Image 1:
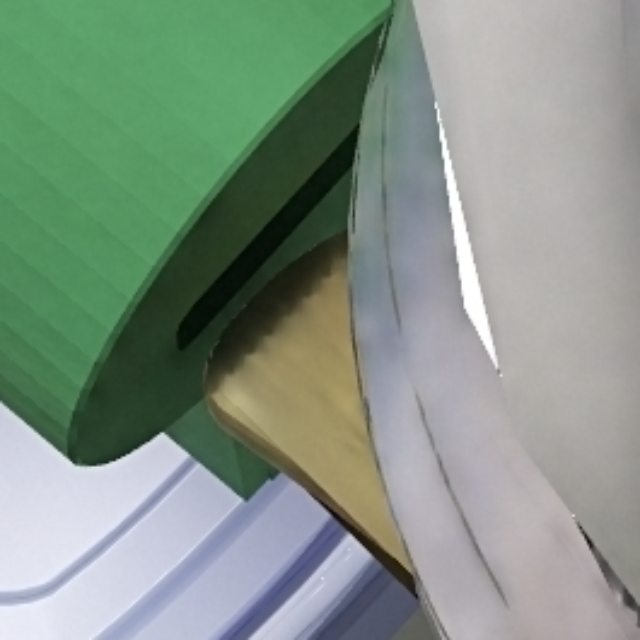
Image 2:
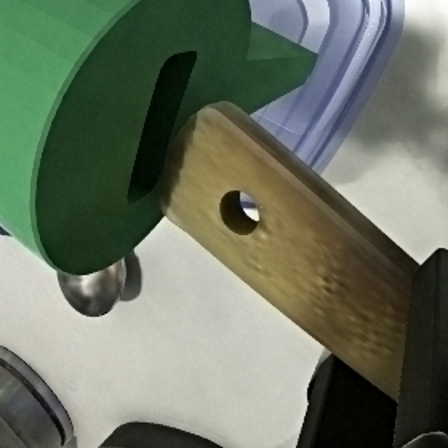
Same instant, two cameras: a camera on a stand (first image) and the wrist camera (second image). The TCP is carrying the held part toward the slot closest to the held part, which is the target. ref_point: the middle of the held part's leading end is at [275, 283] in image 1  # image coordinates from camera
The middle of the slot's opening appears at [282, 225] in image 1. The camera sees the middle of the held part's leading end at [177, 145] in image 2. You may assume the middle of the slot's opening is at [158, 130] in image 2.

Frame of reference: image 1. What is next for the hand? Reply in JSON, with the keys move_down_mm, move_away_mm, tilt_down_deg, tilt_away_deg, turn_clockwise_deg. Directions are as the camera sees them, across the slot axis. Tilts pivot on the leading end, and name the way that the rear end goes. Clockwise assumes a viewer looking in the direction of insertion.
{"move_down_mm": -4.7, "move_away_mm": -3.9, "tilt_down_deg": -5, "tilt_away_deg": 8, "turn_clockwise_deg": 0}

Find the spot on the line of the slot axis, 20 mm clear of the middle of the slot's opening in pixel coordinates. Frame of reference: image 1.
[442, 356]

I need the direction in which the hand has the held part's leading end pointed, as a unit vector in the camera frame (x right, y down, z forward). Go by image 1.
[-0.64, -0.66, 0.38]

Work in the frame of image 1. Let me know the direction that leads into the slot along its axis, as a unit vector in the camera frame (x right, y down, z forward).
[-0.75, -0.62, 0.24]

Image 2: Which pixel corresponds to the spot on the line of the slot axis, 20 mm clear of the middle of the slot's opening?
[248, 182]

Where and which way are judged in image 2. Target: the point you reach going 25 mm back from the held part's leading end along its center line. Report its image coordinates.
[272, 228]

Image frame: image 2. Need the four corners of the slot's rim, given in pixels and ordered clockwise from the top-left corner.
[165, 55], [200, 49], [155, 188], [124, 209]

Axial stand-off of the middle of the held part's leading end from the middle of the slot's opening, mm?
2 mm

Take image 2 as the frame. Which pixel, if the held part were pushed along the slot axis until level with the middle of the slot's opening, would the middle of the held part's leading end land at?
[168, 140]

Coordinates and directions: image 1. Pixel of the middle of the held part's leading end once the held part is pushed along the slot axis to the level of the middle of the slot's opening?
[257, 268]

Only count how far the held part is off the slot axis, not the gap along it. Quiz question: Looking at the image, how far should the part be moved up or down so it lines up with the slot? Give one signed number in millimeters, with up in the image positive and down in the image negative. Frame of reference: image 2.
+1 mm

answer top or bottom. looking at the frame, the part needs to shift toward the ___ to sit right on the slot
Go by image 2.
top
